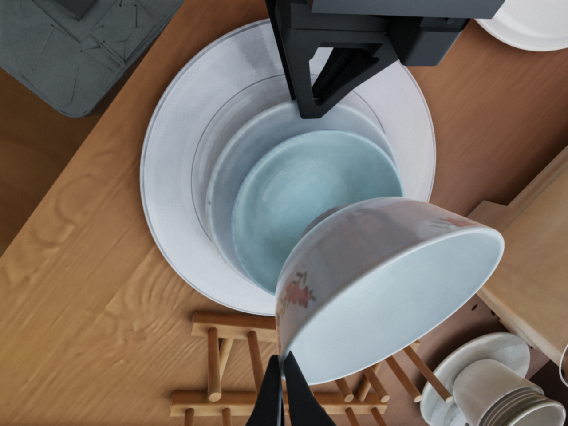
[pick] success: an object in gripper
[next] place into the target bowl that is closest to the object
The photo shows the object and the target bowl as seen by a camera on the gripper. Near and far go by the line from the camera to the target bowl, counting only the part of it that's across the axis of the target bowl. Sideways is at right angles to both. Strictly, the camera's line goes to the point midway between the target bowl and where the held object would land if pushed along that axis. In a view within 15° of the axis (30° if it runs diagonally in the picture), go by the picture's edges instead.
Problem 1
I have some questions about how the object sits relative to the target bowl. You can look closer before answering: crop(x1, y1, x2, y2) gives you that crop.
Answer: crop(140, 80, 420, 360)
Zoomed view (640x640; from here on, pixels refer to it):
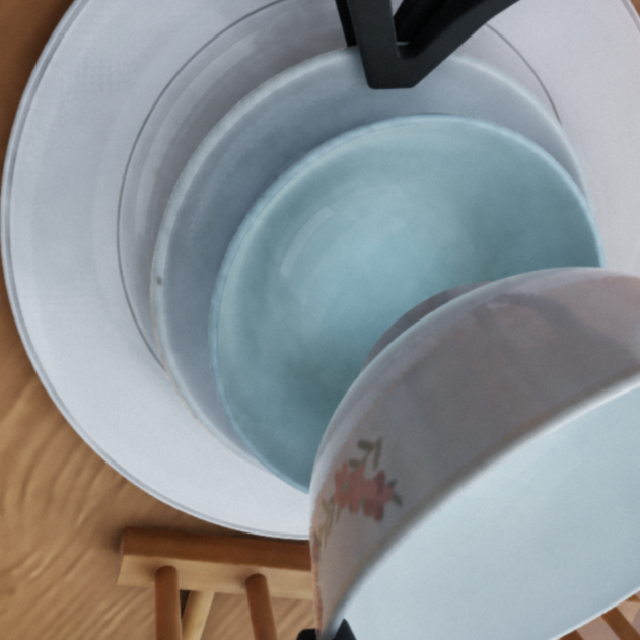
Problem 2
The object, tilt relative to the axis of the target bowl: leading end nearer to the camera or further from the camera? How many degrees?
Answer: Nearer, 22.3°
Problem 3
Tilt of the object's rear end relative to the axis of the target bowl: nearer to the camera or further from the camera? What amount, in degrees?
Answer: Further, 22.3°
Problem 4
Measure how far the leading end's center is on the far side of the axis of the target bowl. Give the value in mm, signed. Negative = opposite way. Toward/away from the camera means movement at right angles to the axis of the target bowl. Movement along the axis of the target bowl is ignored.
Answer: 4.6
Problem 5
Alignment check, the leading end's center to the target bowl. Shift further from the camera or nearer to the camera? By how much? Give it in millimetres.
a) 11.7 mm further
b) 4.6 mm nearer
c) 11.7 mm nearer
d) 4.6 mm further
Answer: b
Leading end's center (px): [445, 357]
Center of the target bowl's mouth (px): [420, 328]
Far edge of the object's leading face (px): [483, 390]
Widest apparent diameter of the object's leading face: 198 px
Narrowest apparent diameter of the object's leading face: 111 px
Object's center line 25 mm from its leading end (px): [497, 429]
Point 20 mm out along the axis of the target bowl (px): [449, 358]
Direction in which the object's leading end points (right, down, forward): [-0.37, -0.63, 0.68]
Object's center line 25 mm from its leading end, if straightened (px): [488, 402]
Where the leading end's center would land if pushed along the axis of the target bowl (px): [429, 340]
